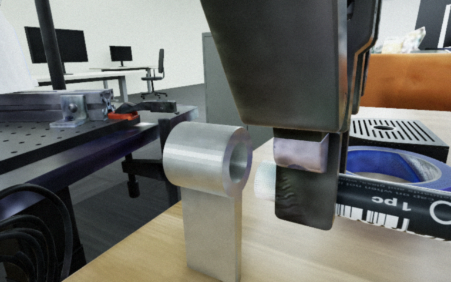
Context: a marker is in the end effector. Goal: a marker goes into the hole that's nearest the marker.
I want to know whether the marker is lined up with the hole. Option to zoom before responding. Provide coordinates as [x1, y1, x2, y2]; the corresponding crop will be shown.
[170, 50, 400, 280]
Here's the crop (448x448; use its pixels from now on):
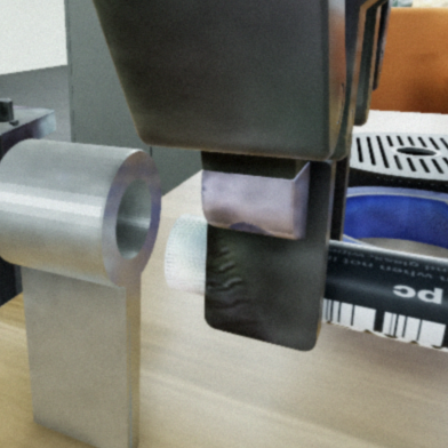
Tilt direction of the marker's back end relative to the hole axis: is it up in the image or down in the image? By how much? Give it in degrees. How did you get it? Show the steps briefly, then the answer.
Leading end at x=179, y=250
50 mm back along its center line: x=418, y=299
If it were straight, that would be at x=419, y=295
The difference has a component of 3.8 px down in the image
At about 5.17 px/mm, that's 3.8 / 5.17 = 0.7 mm
Its back end leans asin(0.7 / 50) = 1° that way, so its leading end points up in the image
=> Down, 1°
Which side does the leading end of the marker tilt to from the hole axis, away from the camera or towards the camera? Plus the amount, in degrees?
Away, 1°
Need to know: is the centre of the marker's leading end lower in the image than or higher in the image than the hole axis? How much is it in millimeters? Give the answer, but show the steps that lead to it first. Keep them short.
Leading end at x=179, y=250, hole at x=134, y=218
Gap along the axis ≈ 11.3 mm
Pushed straight in, it lands at x=136, y=242
Its miss has a component of 23.3 px down in the image
Scale that way ≈ 4.08 px/mm
Offset = 23.3 / 4.08 = 5.7 mm
=> Lower, 5.7 mm
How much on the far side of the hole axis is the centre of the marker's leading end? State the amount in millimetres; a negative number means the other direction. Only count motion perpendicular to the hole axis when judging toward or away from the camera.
3.3
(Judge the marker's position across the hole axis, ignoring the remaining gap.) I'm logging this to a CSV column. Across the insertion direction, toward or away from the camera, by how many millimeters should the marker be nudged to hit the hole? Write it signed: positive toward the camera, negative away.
3.3
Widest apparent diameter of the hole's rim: 82 px
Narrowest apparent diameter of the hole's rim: 33 px
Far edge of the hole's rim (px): x=150, y=222
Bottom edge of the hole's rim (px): x=127, y=259
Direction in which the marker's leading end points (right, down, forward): [-0.87, -0.12, 0.48]
